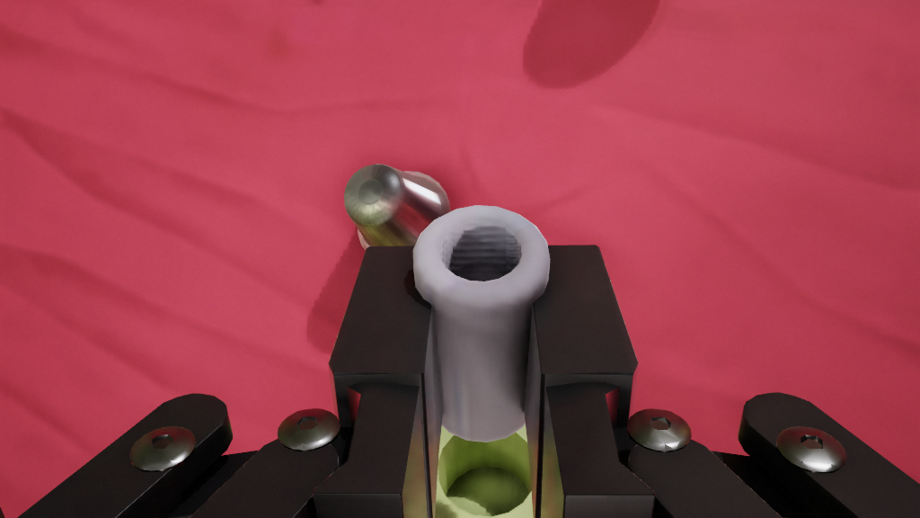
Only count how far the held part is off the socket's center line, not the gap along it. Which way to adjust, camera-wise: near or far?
Far.
